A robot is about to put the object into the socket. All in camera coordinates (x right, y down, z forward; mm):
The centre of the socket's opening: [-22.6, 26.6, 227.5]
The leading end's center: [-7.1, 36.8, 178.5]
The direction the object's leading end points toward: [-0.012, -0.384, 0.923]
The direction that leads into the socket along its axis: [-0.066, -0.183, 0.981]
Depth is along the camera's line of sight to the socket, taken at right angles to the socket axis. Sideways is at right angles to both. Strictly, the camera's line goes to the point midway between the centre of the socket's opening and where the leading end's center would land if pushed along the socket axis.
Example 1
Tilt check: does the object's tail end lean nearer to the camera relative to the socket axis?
No

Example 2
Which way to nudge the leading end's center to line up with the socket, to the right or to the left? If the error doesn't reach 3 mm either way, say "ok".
Left

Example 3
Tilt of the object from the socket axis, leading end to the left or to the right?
Right

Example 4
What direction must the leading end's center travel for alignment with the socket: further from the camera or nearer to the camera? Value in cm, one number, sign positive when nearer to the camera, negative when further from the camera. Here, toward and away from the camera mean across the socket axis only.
0.08
